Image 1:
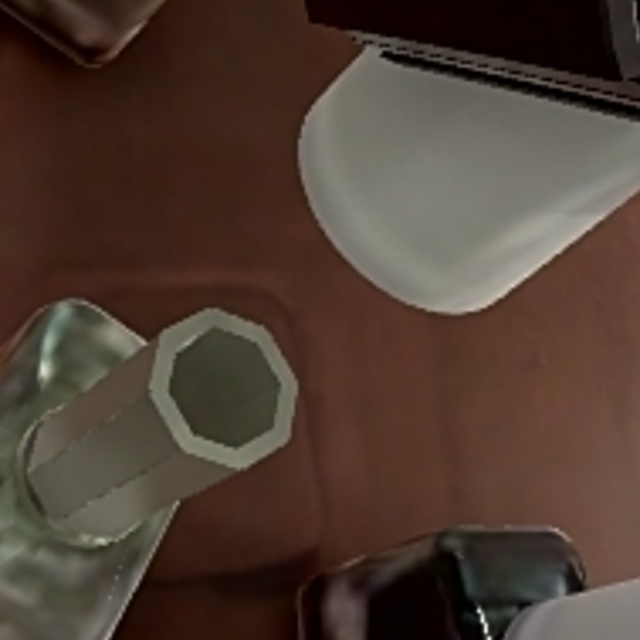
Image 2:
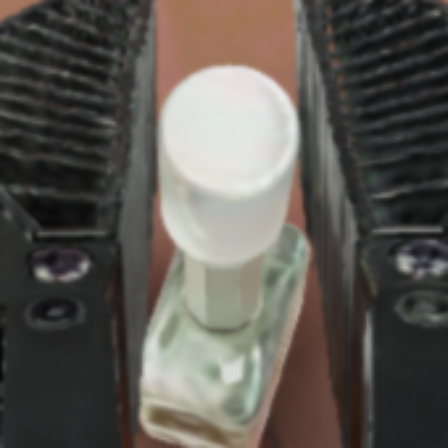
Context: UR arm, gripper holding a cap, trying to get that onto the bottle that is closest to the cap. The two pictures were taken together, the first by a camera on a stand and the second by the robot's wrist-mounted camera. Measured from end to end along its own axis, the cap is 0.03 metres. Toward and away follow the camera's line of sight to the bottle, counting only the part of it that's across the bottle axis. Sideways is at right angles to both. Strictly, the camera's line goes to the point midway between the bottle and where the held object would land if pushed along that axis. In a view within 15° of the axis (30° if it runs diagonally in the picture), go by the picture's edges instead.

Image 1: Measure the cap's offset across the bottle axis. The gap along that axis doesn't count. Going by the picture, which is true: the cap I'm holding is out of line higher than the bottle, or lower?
higher

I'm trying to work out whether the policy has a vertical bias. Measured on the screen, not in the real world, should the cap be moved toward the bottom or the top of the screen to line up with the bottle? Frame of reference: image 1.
Bottom

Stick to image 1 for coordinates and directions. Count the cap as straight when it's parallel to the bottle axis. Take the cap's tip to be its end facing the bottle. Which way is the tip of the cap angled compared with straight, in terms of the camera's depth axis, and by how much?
Toward the camera, 5°

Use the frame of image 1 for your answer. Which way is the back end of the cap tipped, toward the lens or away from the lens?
Away from the lens

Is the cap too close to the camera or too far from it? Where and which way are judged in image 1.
Too far

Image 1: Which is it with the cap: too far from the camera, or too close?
Too far from the camera, 4.3 mm.

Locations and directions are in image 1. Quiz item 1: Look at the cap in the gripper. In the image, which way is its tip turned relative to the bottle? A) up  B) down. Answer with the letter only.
B

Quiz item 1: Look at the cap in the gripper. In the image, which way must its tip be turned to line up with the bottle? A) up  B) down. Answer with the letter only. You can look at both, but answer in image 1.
A

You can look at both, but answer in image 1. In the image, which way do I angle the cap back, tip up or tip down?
Tip up
